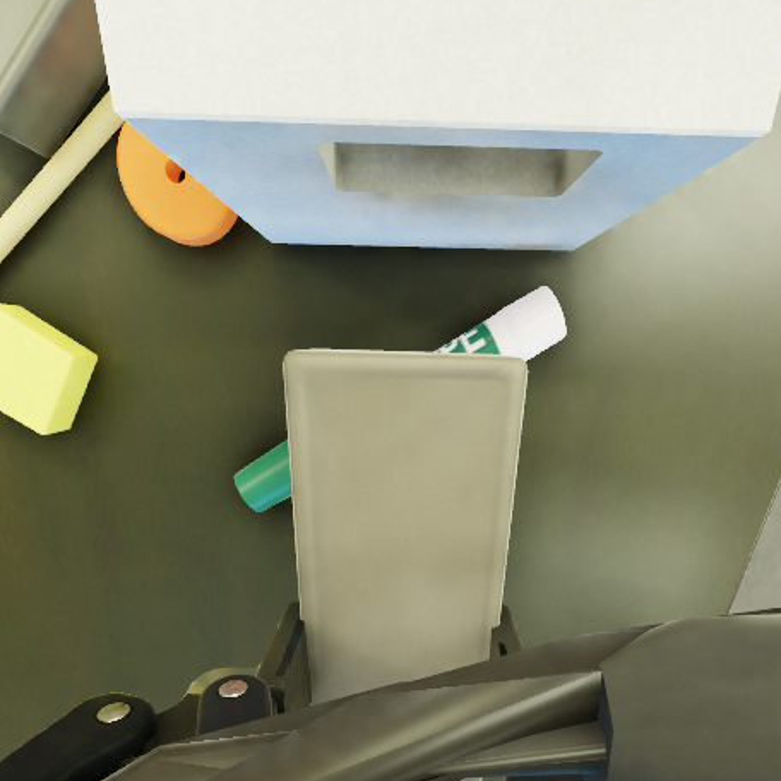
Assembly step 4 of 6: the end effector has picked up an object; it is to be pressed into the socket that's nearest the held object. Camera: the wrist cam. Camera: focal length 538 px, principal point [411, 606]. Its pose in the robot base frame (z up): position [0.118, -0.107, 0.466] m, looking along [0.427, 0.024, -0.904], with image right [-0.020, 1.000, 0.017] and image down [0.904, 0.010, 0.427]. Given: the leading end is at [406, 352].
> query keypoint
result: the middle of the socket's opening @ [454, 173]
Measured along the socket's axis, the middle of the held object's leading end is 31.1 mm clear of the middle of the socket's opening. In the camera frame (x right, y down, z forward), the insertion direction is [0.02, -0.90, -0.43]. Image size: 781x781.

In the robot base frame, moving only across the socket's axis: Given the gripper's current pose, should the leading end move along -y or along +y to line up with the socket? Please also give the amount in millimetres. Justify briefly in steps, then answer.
Move right ≈ 8.3 mm, along [0.00, 1.00, 0.04]
Move farther from the camera ≈ 5.4 mm, along [0.00, 0.04, -1.00]
y: 8.3 × 1.0 + 5.4 × 0.04 = 8.5 mm
Final answer: +y, 8.5 mm

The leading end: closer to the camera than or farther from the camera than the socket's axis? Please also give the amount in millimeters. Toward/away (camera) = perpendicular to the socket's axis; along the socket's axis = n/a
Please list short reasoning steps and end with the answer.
Leading end at [406, 352], socket at [454, 173]
Gap along the axis ≈ 31.1 mm
Pushed straight in, it lands at [409, 163]
Its miss has a component of 9.1 px closer to the camera
Scale that way ≈ 1.66 px/mm
Offset = 9.1 / 1.66 = 5.5 mm
Final answer: Closer, 5.5 mm

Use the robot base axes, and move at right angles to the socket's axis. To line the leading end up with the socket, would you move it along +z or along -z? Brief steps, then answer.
Move right ≈ 8.3 mm, along [0.00, 1.00, 0.04]
Move farther from the camera ≈ 5.4 mm, along [0.00, 0.04, -1.00]
z: 8.3 × 0.04 + 5.4 × -1.0 = -5.1 mm
Final answer: -z

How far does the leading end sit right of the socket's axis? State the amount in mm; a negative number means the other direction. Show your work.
Leading end at [406, 352], socket at [454, 173]
Gap along the axis ≈ 31.1 mm
Pushed straight in, it lands at [409, 163]
Its miss has a component of 44.5 px left
Scale that way ≈ 5.36 px/mm
Offset = 44.5 / 5.36 = 8.3 mm
Final answer: -8.3

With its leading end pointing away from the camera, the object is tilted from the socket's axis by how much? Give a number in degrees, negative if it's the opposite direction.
-1

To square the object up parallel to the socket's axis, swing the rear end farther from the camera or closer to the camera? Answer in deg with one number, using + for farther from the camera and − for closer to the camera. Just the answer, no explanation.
-1

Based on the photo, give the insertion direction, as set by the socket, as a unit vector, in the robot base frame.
[-1.00, 0.00, 0.00]

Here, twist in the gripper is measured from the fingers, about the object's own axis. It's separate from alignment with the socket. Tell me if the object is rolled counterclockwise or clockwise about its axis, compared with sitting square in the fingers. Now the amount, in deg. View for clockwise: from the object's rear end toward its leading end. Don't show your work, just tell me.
Counterclockwise, 1°

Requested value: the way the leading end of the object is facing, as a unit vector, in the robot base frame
[-1.00, 0.01, 0.01]

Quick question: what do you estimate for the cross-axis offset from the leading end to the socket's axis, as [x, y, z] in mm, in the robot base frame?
[0.0, 8.5, -5.1]
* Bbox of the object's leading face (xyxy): [281, 348, 529, 357]
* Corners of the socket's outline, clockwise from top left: [315, 141], [606, 150], [558, 197], [336, 191]
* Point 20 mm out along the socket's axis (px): [448, 293]
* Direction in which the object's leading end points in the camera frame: [0.03, -0.90, -0.44]
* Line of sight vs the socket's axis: 76°
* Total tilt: 1°
